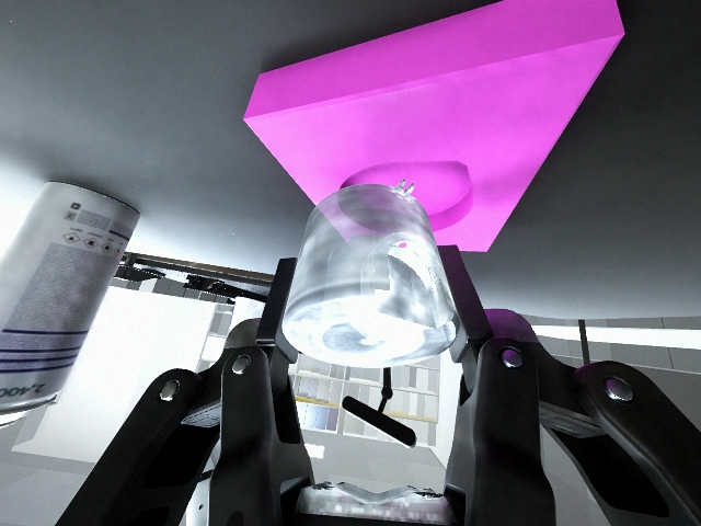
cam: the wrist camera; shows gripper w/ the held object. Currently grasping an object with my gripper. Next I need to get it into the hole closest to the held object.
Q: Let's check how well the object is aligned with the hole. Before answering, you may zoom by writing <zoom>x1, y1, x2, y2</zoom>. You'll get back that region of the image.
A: <zoom>230, 90, 520, 380</zoom>
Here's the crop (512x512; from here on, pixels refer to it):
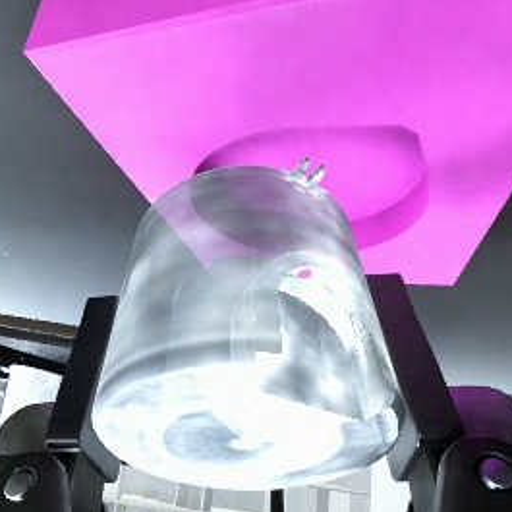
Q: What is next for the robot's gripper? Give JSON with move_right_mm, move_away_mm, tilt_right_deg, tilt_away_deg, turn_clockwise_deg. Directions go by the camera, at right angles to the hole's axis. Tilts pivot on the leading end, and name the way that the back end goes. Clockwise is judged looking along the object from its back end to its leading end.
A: {"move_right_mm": 14.4, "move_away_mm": -4.4, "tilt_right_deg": -8, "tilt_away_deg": 25, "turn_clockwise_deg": 0}
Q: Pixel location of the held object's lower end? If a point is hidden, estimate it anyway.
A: (245, 259)
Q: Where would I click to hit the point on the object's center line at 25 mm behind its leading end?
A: (248, 332)
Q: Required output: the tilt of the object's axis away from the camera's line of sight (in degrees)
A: 42
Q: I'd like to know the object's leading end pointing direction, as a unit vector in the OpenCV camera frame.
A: [0.03, -0.75, 0.66]
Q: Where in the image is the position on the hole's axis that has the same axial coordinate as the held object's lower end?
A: (301, 257)
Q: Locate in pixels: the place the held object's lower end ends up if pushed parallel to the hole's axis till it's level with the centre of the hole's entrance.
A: (252, 208)
